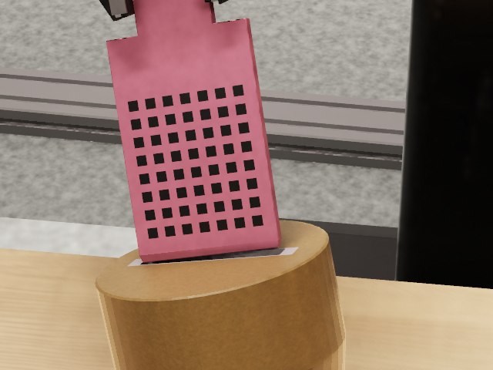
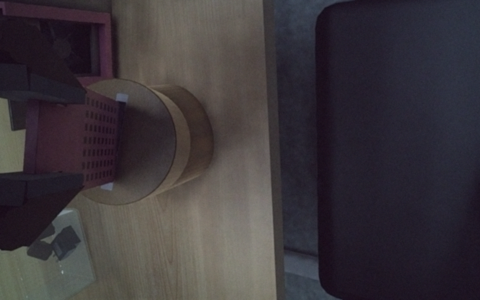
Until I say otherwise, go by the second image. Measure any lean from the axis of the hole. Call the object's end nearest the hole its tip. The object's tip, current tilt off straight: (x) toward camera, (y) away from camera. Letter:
y
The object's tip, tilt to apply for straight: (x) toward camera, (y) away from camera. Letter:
x
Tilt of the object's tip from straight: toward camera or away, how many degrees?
Away, 10°
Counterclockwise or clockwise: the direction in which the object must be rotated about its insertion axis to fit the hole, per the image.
clockwise
